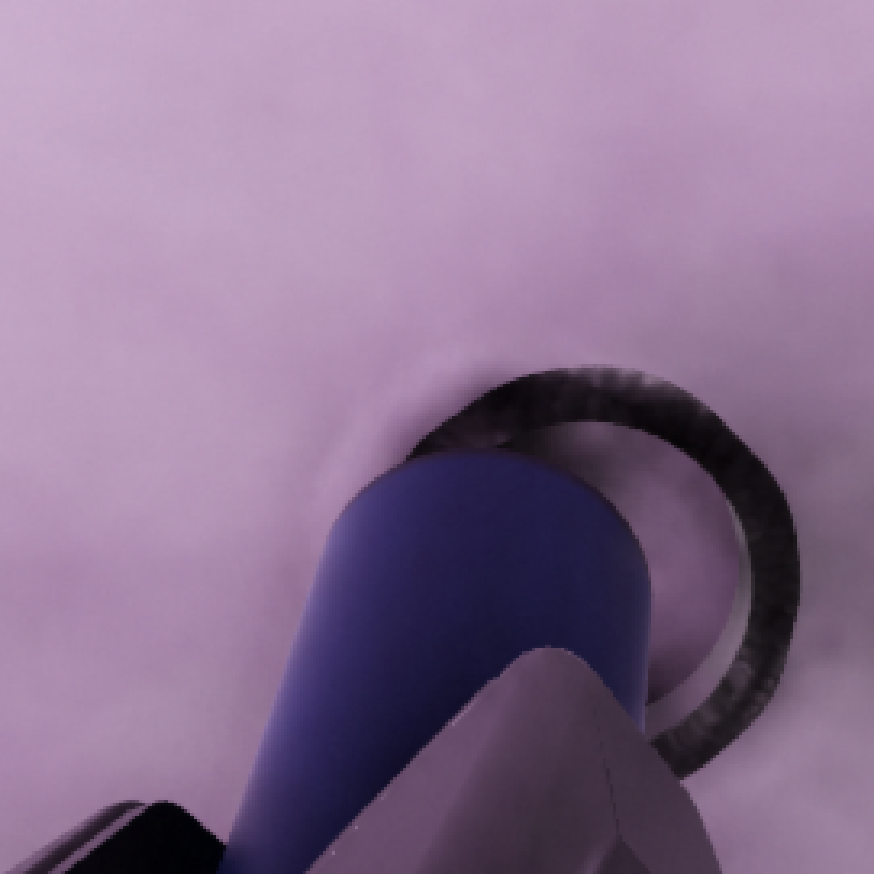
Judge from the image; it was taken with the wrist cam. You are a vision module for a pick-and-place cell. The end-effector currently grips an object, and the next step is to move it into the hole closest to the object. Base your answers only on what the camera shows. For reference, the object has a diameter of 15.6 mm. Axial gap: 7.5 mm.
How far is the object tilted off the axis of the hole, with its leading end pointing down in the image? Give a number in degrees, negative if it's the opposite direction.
-21

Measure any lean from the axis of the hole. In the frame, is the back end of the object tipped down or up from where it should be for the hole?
down

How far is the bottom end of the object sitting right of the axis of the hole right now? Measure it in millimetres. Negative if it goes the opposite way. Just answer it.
-4.7

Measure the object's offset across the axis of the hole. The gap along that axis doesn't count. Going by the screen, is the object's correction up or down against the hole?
The correction is down on the screen.

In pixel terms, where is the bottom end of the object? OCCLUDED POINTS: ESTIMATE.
(483, 594)

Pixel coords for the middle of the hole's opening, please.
(582, 592)

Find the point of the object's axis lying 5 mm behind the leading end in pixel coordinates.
(472, 650)

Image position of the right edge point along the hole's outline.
(754, 595)

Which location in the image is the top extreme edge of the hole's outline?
(587, 420)

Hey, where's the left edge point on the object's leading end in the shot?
(318, 586)

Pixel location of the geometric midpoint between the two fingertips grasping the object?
(375, 804)

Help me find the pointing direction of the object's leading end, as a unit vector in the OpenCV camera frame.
[0.16, -0.58, 0.80]

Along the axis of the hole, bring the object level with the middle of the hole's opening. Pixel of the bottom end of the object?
(487, 570)
